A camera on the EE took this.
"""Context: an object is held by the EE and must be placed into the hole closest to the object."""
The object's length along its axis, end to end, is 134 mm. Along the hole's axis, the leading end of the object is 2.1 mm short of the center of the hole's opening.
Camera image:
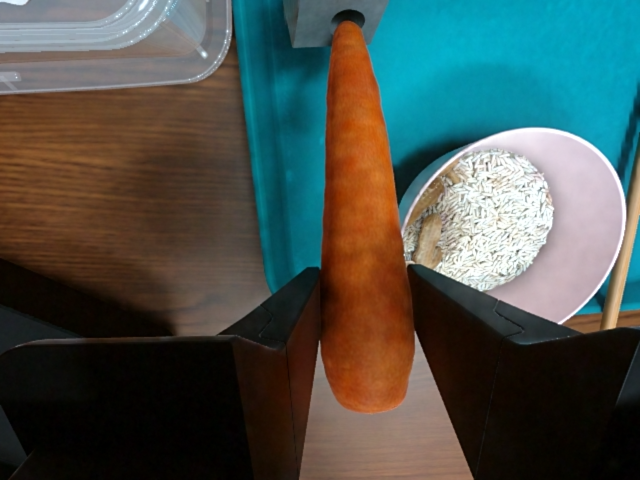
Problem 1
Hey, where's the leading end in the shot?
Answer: (346, 23)
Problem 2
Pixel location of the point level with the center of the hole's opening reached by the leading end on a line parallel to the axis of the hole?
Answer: (345, 18)
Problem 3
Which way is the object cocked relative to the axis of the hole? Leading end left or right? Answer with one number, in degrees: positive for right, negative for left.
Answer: 8.6
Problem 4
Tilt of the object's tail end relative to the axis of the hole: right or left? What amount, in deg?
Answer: left, 8.6 degrees
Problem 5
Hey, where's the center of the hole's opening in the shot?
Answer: (347, 23)
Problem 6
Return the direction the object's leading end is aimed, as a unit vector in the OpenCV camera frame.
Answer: [-0.04, -0.99, 0.16]
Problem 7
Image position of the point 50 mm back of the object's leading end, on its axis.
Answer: (354, 153)
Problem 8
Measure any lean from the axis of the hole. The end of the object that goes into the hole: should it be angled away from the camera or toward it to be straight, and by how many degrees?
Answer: Toward the camera, 2.4°
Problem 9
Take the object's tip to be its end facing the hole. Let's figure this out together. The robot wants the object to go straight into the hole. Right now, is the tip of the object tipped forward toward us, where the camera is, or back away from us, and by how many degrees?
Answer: Back away from us, 2.4 degrees.
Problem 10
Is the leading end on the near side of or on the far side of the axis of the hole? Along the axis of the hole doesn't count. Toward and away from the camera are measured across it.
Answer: near side
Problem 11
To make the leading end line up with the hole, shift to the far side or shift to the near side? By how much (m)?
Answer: far side, 0.0025 m
